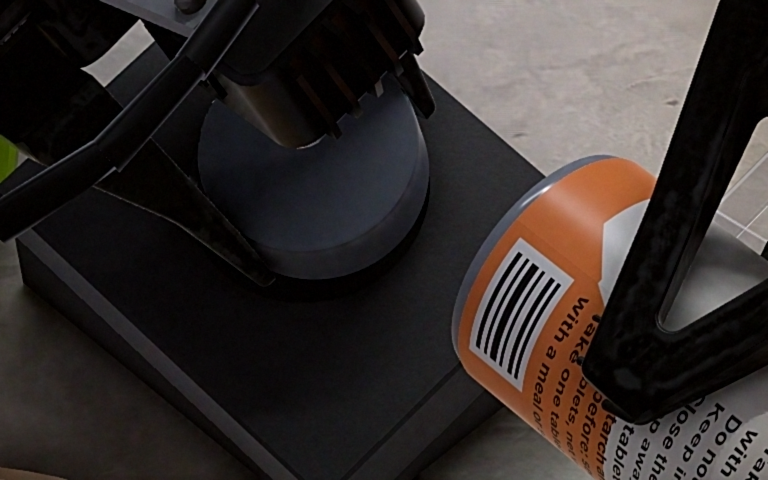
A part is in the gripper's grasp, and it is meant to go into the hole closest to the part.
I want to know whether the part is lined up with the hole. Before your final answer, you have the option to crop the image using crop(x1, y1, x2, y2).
crop(40, 0, 510, 470)
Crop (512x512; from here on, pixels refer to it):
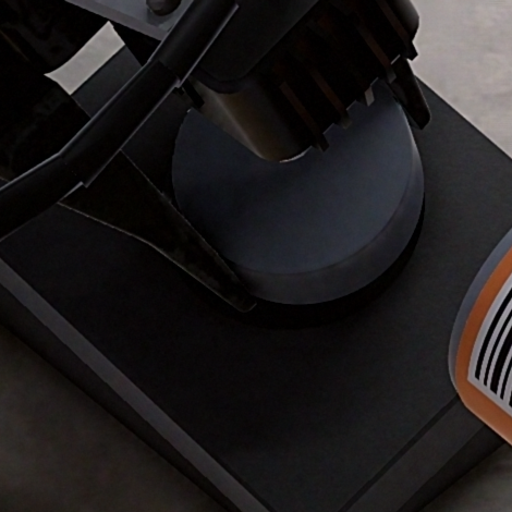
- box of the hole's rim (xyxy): [160, 84, 424, 328]
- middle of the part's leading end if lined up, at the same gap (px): [288, 189]
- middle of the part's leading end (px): [304, 190]
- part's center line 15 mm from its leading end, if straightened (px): [297, 161]
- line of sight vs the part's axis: 22 deg
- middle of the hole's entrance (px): [292, 204]
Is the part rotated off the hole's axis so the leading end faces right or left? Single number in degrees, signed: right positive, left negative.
4
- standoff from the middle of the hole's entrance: 8.2 mm
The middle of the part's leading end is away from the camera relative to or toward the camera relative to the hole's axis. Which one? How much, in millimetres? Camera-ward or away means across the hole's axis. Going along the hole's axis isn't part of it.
toward, 1.3 mm
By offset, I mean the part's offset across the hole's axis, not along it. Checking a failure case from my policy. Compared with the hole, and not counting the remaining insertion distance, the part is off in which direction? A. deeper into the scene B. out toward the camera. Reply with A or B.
B
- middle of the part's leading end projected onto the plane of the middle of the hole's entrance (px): [308, 206]
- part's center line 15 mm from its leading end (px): [293, 164]
